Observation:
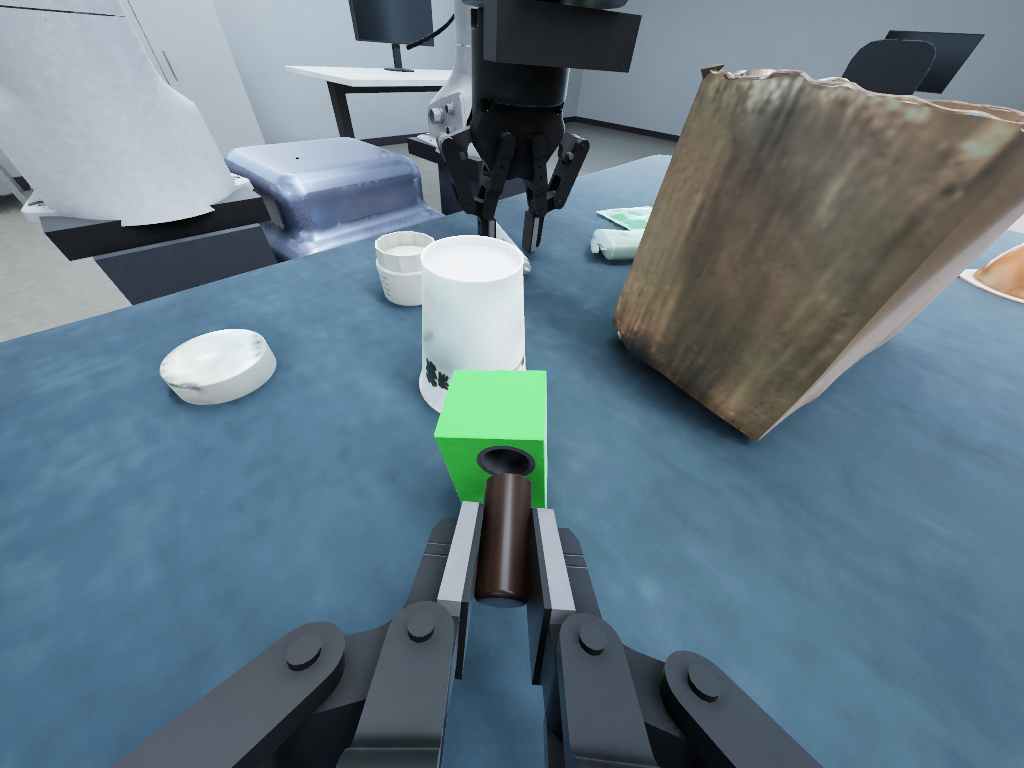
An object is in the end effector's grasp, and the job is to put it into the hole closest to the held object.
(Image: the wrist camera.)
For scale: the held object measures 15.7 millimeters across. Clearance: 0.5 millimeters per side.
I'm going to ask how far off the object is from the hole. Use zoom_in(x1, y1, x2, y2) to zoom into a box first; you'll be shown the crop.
zoom_in(380, 410, 620, 650)
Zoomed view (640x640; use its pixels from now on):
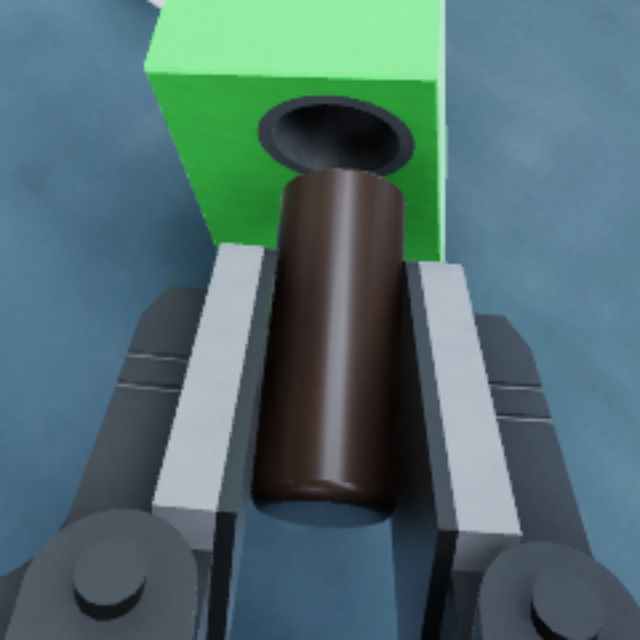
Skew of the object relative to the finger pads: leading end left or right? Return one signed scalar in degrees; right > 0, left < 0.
0.2
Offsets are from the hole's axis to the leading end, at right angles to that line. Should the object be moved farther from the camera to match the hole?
No
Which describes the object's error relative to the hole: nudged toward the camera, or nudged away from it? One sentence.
It's nudged away from the camera.
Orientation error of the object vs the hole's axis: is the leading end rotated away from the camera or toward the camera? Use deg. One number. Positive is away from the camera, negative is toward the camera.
-1.3
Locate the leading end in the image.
(343, 198)
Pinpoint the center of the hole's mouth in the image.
(335, 141)
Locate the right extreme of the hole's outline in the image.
(399, 148)
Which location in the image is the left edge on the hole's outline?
(272, 133)
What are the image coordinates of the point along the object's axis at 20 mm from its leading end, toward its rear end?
(332, 365)
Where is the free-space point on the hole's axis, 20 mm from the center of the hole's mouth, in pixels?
(317, 292)
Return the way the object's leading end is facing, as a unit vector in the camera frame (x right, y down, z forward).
[0.06, -0.72, 0.69]
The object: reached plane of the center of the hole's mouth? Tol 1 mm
no
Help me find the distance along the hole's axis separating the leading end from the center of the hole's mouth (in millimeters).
7
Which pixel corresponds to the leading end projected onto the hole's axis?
(329, 189)
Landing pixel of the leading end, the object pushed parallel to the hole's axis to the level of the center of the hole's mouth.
(348, 149)
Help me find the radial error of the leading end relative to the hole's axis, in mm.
3
